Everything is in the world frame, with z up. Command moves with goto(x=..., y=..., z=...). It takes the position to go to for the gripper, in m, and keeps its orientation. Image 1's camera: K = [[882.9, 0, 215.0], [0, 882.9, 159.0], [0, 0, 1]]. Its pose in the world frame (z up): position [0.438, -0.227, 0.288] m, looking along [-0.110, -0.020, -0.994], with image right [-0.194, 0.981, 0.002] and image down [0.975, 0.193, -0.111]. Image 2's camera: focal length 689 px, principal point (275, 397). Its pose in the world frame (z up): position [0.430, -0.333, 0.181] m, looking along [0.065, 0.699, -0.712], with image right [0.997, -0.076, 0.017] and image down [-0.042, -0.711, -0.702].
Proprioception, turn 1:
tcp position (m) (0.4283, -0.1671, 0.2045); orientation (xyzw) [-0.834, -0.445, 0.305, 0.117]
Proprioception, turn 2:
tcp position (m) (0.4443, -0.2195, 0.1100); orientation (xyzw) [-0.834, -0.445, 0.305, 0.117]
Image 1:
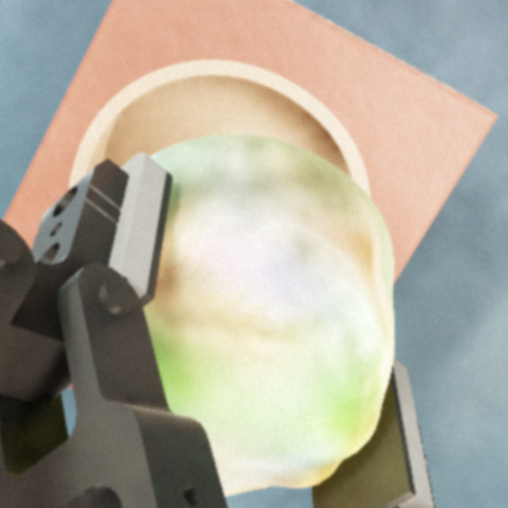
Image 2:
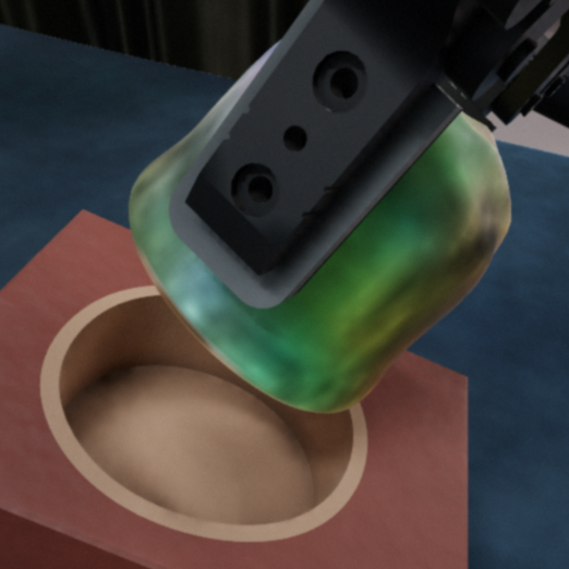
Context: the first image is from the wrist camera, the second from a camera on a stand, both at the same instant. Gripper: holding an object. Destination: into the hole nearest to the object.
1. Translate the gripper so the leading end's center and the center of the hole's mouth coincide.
goto(x=0.4364, y=-0.2267, z=0.0892)
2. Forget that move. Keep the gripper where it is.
goto(x=0.4443, y=-0.2195, z=0.1100)
